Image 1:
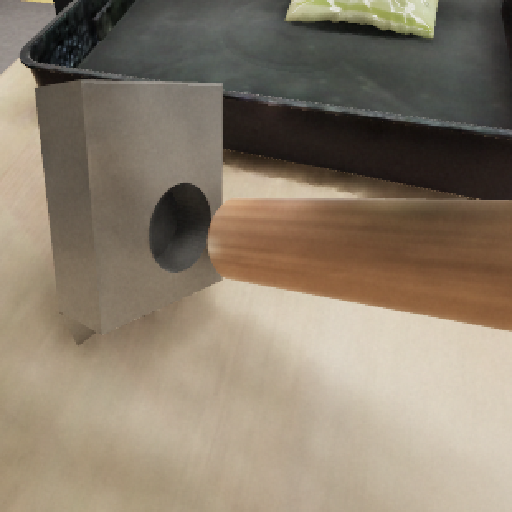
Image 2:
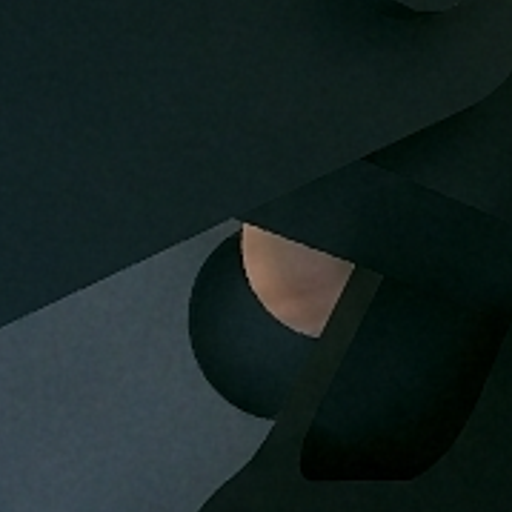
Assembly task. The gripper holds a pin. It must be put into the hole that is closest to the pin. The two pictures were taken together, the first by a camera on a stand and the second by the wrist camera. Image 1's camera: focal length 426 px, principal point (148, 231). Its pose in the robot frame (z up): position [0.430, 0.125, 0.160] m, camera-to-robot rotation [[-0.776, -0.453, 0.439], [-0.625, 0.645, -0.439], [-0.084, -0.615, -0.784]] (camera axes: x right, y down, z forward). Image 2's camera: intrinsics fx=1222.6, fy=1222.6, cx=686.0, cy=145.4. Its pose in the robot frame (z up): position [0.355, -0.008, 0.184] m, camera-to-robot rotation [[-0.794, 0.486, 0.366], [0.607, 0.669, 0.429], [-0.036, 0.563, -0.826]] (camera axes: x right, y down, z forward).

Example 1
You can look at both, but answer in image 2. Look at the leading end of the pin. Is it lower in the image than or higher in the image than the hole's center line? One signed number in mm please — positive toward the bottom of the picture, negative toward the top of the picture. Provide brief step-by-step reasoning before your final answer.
Leading end at (328, 247), hole at (286, 318)
Gap along the axis ≈ 14.1 mm
Pushed straight in, it lands at (281, 262)
Its miss has a component of 55.8 px toward the top of the picture
Scale that way ≈ 6.49 px/mm
Offset = 55.8 / 6.49 = 8.6 mm
So: -8.6

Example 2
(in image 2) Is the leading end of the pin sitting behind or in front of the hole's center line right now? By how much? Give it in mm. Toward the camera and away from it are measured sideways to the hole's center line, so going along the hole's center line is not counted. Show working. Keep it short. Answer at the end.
Image 2: leading end at (328, 247), hole at (286, 318)
Image 1: leading end at (230, 238), hole at (182, 228)
Let g be the gap along the axis, d the offset away from image 2's camera, and s the offset downward in image 2
s ≈ -8.6 mm
In image 2 it looks 7.8 mm out along the axis: 0.48 g + 0.88 d + 0.04 s = 7.8
In image 1 it looks 16.4 mm out along the axis: 0.75 g + 0.13 d - 0.65 s = 16.4
Solving: g = 14.1 mm, d = 1.5 mm
So: 1.5 mm behind

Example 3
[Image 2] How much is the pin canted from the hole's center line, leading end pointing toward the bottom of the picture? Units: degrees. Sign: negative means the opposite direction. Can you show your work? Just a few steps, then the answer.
Leading end at (328, 247)
10 mm back along its center line: (358, 238)
If it were straight, that would be at (364, 236)
The difference has a component of 0.3 px toward the bottom of the picture
At about 7.08 px/mm, that's 0.3 / 7.08 = 0.0 mm
Its rear end leans asin(0.0 / 10) = 0° that way
So: 0

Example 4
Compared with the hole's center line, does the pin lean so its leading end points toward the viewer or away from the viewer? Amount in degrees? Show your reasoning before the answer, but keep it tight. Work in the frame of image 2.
If it were straight, the pin would be seen about 31° from end-on
It's seen about 25° from end-on
Its rear end leans 31 - 25 = 6° toward the viewer, so its leading end points away from the viewer
So: 6 deg away
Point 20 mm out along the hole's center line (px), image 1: (230, 238)
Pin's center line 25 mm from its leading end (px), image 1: (302, 245)
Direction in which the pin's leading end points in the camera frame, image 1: [-0.67, -0.07, 0.74]
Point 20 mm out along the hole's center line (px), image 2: (355, 301)
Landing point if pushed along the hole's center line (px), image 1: (198, 231)

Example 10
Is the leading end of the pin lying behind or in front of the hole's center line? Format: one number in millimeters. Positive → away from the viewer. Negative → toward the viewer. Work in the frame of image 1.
8.7

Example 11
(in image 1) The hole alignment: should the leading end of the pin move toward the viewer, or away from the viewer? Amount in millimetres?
8.7 mm toward
